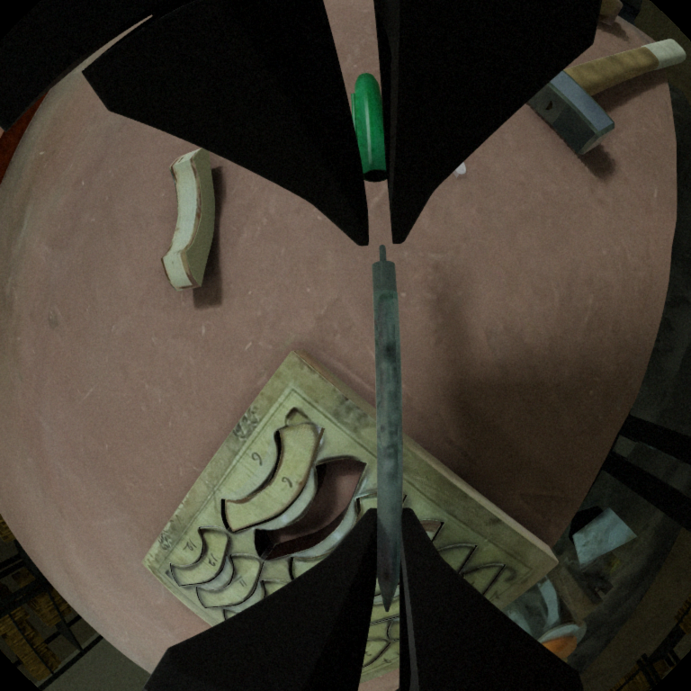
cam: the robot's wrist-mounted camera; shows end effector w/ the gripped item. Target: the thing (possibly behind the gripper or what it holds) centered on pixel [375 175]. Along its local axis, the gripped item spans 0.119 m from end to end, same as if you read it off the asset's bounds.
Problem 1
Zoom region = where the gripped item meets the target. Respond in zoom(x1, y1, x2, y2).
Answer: zoom(260, 120, 500, 360)
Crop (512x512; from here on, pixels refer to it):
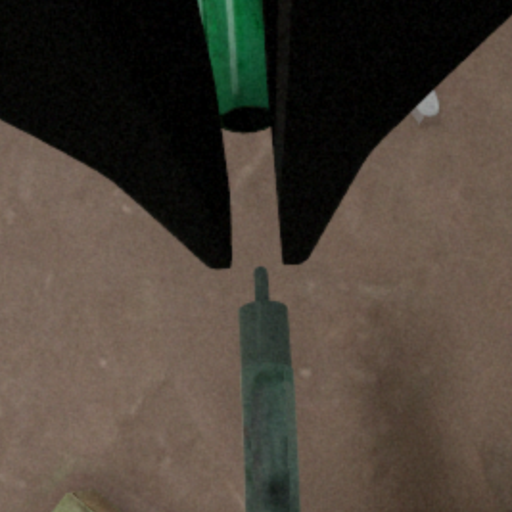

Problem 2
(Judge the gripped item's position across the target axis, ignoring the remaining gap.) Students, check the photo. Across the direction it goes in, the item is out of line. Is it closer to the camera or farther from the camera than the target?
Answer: Farther

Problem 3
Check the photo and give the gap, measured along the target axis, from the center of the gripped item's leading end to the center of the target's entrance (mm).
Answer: 21 mm

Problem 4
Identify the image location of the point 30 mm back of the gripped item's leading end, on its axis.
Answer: (270, 466)

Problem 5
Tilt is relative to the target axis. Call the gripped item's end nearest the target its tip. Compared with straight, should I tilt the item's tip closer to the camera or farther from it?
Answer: Closer to the camera.

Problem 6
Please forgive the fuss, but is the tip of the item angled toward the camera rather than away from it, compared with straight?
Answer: No

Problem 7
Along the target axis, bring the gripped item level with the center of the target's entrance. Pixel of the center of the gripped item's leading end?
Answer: (250, 142)

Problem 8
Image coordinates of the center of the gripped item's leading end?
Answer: (260, 266)

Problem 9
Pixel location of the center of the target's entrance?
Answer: (247, 119)

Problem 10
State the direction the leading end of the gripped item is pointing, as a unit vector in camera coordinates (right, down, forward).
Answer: [-0.02, -0.99, 0.16]
